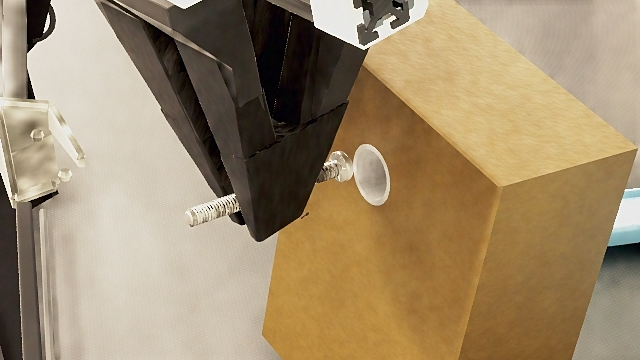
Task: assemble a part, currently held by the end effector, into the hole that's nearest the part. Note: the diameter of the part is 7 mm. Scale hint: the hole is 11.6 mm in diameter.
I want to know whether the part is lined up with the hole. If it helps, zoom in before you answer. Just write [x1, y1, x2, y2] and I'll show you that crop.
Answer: [270, 90, 420, 240]
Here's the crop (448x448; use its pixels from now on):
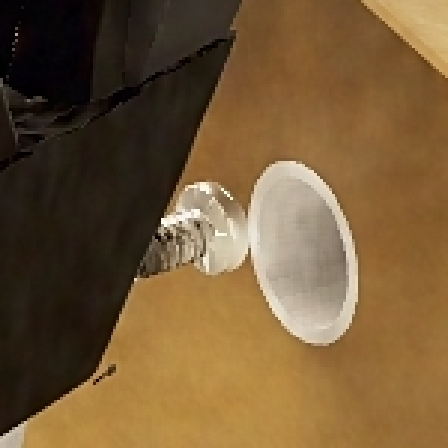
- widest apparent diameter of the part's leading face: 93 px
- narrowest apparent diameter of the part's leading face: 52 px
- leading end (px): (230, 221)
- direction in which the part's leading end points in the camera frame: [0.79, -0.27, 0.54]
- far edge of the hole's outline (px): (261, 263)
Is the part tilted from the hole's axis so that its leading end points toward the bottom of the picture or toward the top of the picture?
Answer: up
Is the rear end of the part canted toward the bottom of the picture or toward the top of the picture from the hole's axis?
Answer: down
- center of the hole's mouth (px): (302, 253)
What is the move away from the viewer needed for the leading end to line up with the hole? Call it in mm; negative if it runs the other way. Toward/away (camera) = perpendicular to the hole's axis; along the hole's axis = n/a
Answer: -4
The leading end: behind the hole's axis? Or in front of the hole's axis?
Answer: behind
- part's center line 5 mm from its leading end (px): (178, 239)
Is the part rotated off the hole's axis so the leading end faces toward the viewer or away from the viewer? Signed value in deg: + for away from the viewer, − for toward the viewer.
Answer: 2
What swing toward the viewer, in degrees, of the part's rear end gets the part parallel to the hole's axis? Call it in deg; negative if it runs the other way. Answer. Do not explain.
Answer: -2
